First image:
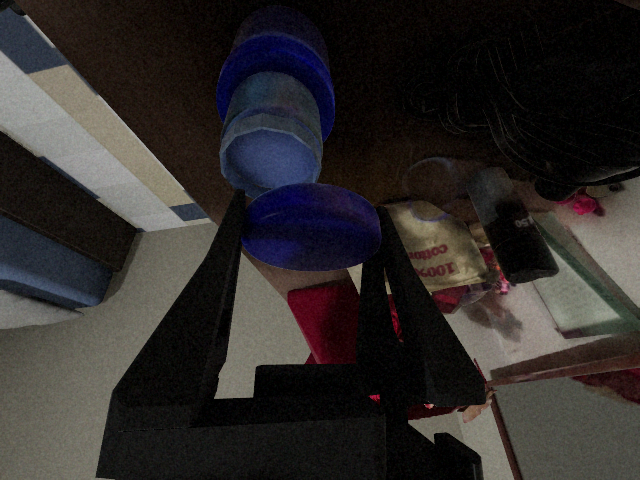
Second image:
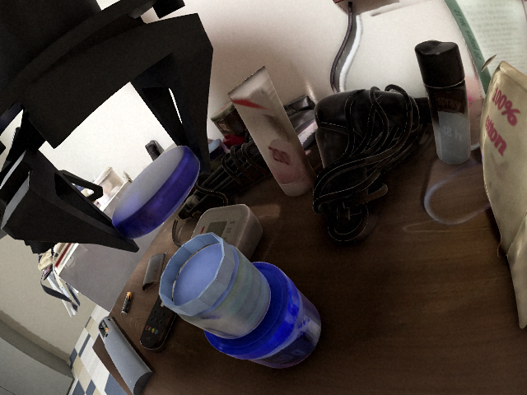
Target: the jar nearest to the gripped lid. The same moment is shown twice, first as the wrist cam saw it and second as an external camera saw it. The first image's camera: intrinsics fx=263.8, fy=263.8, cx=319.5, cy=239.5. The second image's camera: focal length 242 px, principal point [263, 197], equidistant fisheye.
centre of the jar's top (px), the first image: [271, 171]
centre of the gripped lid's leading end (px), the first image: [311, 222]
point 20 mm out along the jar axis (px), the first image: [269, 199]
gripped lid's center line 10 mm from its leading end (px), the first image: [310, 242]
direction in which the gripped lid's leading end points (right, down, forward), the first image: [-0.02, -0.88, 0.47]
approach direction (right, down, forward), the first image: [-0.04, -0.85, 0.52]
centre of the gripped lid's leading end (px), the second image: [161, 198]
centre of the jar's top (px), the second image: [188, 267]
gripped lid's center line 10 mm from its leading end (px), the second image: [149, 186]
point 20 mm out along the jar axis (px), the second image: [164, 248]
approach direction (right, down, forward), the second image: [0.51, 0.68, 0.53]
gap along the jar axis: 38.1 mm
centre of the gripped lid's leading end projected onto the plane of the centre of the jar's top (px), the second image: [203, 239]
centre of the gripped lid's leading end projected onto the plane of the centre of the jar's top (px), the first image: [309, 163]

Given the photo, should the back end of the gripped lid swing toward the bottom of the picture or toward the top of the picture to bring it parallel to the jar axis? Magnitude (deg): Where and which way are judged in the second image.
up, 1°

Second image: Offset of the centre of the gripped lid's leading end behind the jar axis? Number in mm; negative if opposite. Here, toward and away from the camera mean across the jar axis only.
8.6

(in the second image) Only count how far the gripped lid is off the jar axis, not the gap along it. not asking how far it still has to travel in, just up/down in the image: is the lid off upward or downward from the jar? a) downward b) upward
b

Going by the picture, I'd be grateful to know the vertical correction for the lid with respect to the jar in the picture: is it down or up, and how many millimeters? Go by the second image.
Down, 19.2 mm

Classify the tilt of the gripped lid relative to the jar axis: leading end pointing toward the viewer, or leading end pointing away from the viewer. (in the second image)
away

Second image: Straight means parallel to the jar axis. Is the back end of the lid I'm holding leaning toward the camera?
Yes.
